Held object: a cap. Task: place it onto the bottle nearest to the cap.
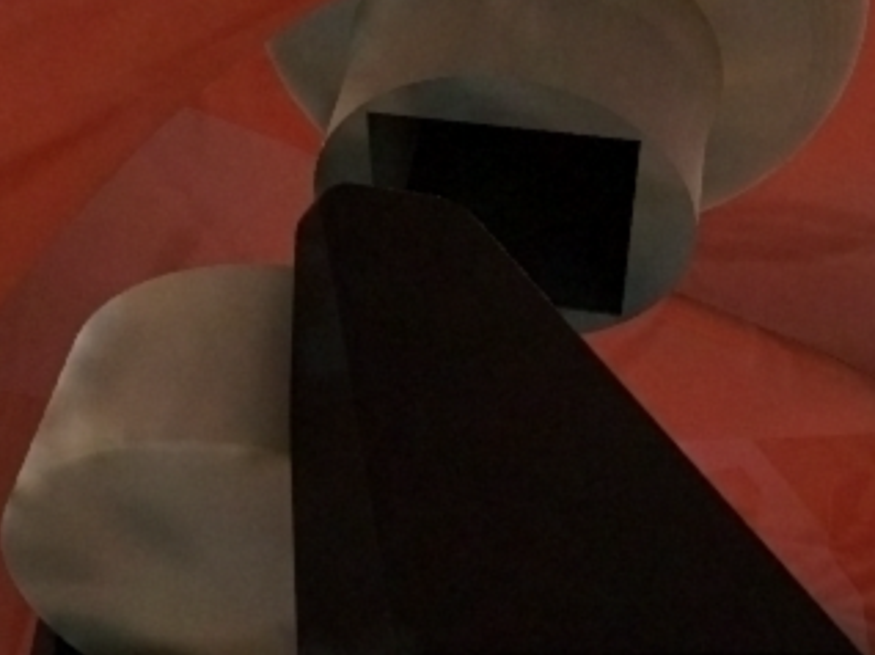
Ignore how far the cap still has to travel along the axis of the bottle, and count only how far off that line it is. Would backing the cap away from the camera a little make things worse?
Yes
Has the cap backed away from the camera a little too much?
Yes
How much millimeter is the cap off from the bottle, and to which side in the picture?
9 mm to the left
